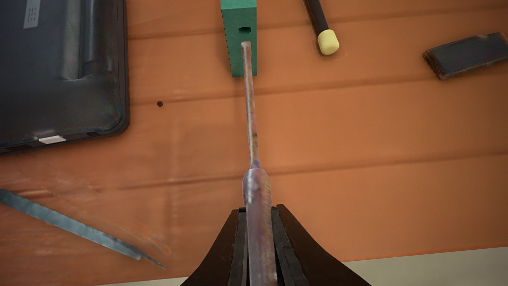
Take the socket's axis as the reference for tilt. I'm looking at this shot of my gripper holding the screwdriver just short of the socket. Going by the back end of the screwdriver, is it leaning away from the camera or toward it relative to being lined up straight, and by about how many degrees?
Toward the camera, 6°
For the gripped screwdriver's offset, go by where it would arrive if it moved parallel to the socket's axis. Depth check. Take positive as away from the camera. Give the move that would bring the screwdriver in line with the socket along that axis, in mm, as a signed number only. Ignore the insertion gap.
+1.8
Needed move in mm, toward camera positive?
-1.8 mm
